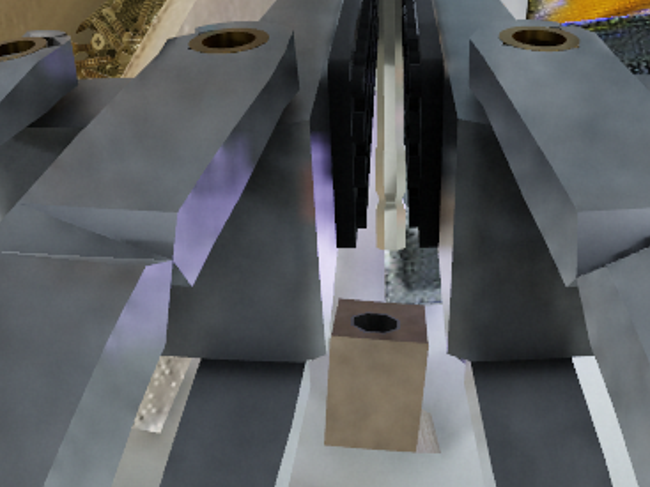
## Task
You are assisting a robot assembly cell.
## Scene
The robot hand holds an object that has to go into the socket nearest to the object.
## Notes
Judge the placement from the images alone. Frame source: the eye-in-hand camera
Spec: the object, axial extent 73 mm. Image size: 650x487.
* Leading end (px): (391, 245)
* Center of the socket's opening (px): (375, 322)
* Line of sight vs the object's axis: 71°
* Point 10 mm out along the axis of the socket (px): (379, 279)
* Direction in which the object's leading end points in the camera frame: [0.01, 0.99, 0.17]
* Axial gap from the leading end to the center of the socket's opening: 18 mm
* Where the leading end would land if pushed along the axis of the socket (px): (383, 326)

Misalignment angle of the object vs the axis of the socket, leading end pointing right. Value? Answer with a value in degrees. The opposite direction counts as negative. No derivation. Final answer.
5

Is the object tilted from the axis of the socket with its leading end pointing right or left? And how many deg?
Right, 5°

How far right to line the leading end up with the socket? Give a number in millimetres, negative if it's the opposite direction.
-2

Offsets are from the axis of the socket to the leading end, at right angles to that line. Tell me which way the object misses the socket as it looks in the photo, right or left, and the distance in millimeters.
Right, 2 millimeters

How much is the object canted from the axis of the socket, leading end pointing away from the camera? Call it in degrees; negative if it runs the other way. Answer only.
1
